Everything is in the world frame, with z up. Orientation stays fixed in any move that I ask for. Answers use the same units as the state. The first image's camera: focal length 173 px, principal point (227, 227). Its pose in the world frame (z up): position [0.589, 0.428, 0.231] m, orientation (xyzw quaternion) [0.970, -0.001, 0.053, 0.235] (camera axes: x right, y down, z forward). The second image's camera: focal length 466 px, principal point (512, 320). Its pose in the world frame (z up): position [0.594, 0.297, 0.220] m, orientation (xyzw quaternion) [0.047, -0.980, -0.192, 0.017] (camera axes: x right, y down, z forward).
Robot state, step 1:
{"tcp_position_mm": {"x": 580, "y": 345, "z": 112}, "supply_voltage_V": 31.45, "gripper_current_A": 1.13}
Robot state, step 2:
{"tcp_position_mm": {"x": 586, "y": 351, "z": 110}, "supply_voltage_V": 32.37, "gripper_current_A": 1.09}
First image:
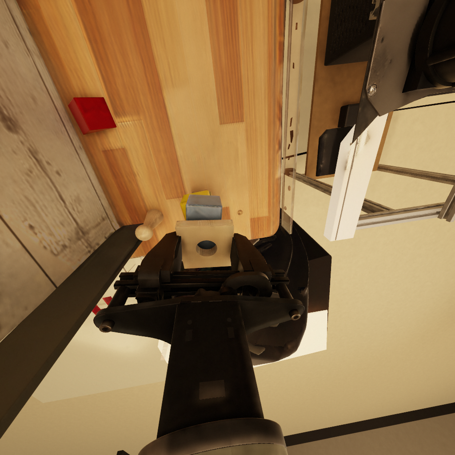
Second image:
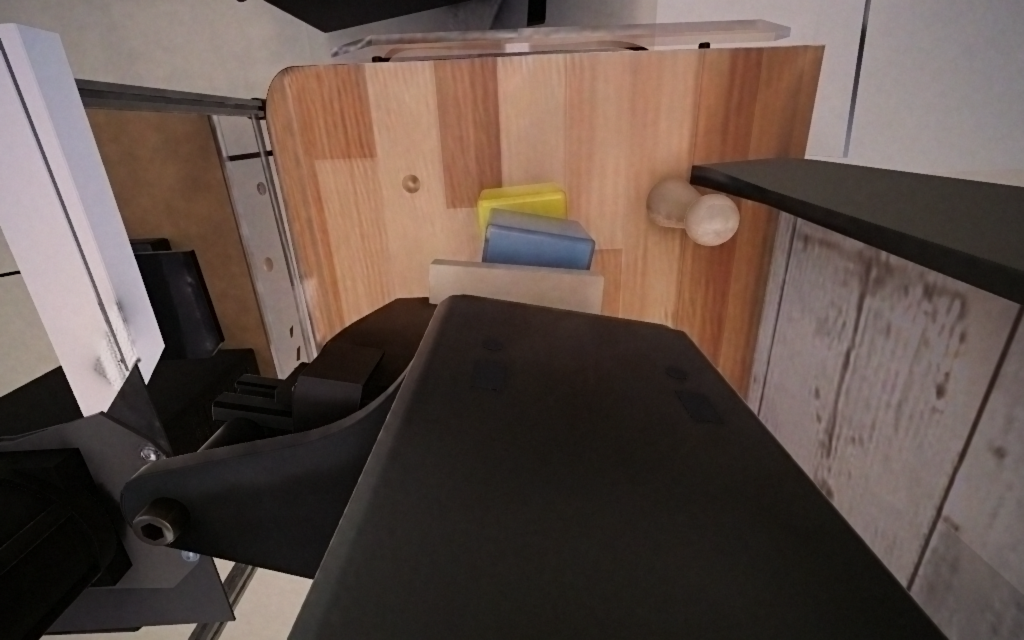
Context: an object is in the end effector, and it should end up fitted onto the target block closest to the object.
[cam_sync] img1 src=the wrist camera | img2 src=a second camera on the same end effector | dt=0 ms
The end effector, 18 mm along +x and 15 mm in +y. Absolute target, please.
{"x": 604, "y": 366, "z": 110}
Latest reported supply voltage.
32.37 V
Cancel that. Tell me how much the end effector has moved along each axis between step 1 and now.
{"x": 6, "y": 6, "z": -2}
